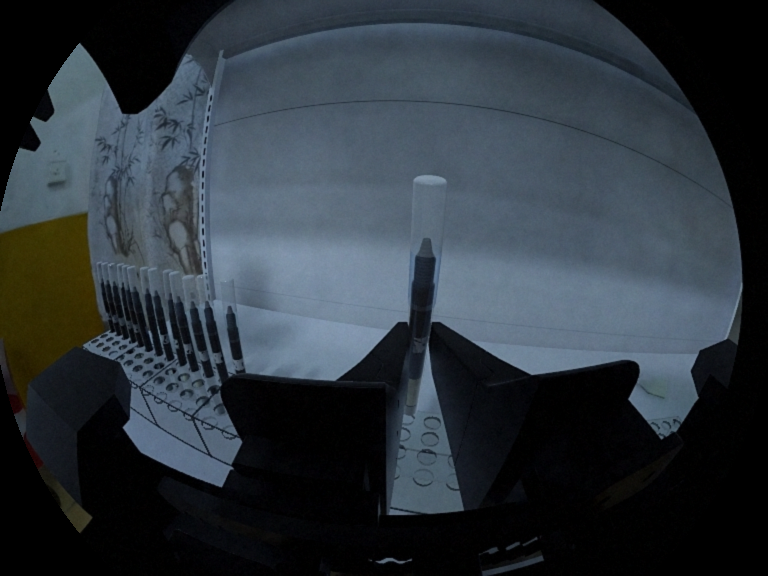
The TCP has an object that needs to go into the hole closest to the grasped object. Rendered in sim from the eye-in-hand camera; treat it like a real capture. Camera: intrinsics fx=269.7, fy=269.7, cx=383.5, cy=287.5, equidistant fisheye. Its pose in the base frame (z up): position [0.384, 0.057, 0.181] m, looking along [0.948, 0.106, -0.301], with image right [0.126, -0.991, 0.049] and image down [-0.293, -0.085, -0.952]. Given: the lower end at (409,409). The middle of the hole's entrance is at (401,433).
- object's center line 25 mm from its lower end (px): (412,389)
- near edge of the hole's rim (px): (400,440)
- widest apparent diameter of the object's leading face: 16 px
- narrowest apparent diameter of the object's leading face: 14 px
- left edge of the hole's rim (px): (392,432)
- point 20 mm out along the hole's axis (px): (404,412)
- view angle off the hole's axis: 41.9°
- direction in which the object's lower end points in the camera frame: [0.02, 0.79, 0.61]
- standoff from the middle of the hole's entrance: 21.6 mm
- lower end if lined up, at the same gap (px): (404,410)
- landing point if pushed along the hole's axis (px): (406,432)
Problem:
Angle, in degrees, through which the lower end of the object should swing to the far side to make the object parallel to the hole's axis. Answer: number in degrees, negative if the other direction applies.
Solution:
-20.5
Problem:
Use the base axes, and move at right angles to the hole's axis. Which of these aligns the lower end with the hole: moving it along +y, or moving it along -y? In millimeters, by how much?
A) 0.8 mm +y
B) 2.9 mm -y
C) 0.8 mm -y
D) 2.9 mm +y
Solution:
D
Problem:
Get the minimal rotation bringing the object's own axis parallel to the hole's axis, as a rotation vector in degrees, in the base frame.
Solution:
[1, 20, 0]
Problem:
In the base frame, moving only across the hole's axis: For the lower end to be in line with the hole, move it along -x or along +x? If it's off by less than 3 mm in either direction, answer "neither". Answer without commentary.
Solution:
neither
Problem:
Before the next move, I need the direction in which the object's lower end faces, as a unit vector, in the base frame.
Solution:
[0.35, -0.02, -0.94]
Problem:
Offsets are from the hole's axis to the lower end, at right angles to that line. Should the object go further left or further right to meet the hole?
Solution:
left
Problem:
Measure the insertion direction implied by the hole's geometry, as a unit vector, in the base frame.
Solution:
[0.00, 0.00, -1.00]
